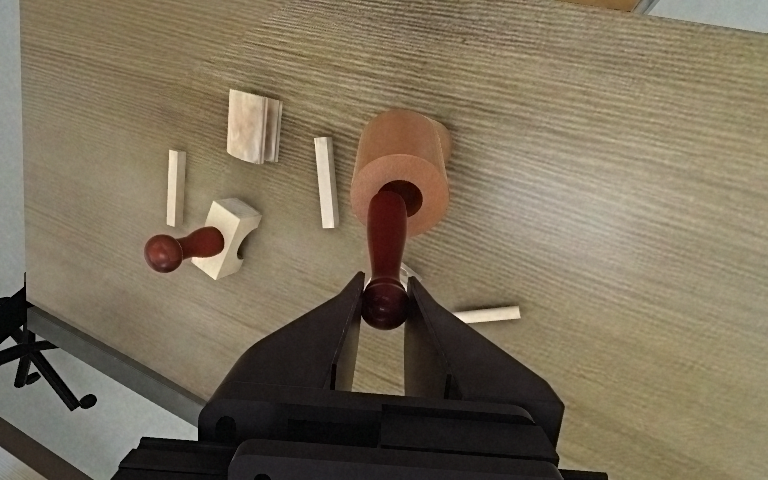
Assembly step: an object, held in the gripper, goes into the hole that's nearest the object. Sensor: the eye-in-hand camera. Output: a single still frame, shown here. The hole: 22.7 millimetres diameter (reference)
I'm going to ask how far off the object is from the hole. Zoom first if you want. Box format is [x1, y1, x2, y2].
[320, 150, 480, 310]
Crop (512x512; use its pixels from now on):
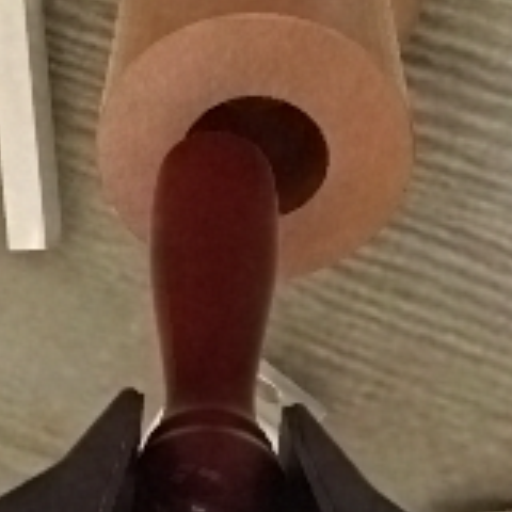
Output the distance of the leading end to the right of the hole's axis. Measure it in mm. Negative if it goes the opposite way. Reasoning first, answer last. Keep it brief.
Leading end at (215, 177), hole at (254, 160)
Gap along the axis ≈ 1.4 mm
Pushed straight in, it lands at (215, 172)
Its miss has a component of 38.1 px left
Scale that way ≈ 6.52 px/mm
Offset = 38.1 / 6.52 = 5.8 mm
Answer: -5.8
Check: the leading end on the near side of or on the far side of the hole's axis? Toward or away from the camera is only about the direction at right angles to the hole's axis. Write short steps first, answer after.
Leading end at (215, 177), hole at (254, 160)
Gap along the axis ≈ 1.4 mm
Pushed straight in, it lands at (215, 172)
Its miss has a component of 13.0 px to the far side
Scale that way ≈ 5.44 px/mm
Offset = 13.0 / 5.44 = 2.4 mm
Answer: Far side
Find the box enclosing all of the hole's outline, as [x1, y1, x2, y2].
[180, 95, 328, 220]
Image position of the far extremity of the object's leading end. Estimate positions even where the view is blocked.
(215, 224)
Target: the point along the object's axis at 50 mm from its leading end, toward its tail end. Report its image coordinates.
(207, 412)
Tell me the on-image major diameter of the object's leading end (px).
116 px
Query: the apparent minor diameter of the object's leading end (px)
96 px
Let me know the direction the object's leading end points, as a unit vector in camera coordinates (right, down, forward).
[0.03, -0.64, 0.77]
